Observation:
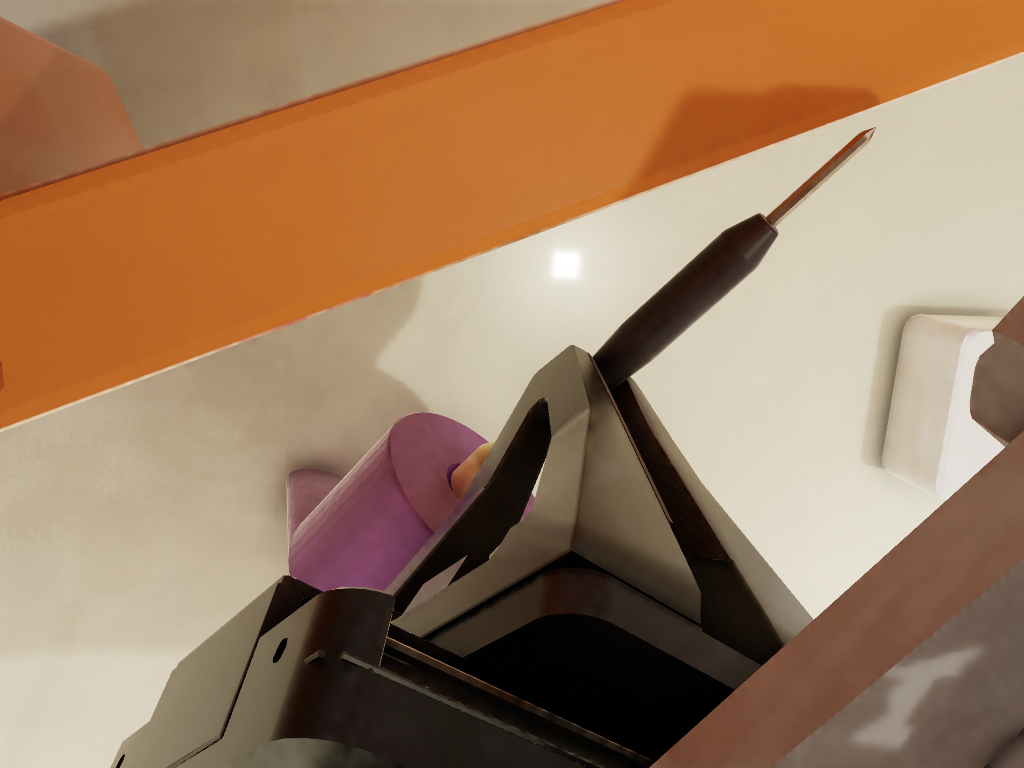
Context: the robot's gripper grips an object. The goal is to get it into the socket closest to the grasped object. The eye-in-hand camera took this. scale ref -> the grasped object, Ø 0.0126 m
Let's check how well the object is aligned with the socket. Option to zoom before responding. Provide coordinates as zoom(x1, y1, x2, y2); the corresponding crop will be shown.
zoom(390, 430, 510, 550)
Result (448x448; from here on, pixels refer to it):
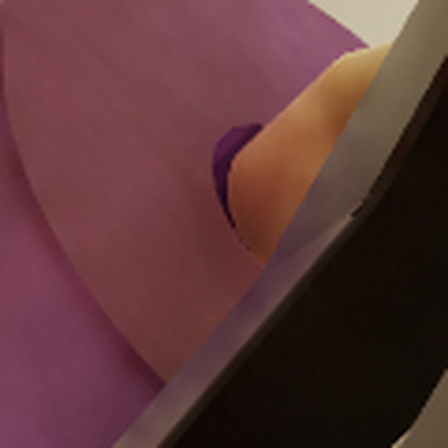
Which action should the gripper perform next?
Swing the object's rear end 6° away from the viewer, pivoting on its leading end. Shift the object 3.2 mm away from the viewer. Then guide it straight in.
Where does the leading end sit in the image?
(297, 236)
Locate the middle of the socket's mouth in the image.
(310, 222)
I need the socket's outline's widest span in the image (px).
247
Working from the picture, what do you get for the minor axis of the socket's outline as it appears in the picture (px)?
125
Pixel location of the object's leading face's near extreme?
(250, 279)
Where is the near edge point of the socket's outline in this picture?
(262, 268)
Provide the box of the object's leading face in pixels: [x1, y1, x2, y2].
[214, 151, 377, 323]
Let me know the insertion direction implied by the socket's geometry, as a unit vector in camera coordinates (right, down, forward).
[-0.65, 0.65, 0.39]
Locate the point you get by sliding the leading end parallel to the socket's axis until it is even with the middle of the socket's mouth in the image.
(292, 240)
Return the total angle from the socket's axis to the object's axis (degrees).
6
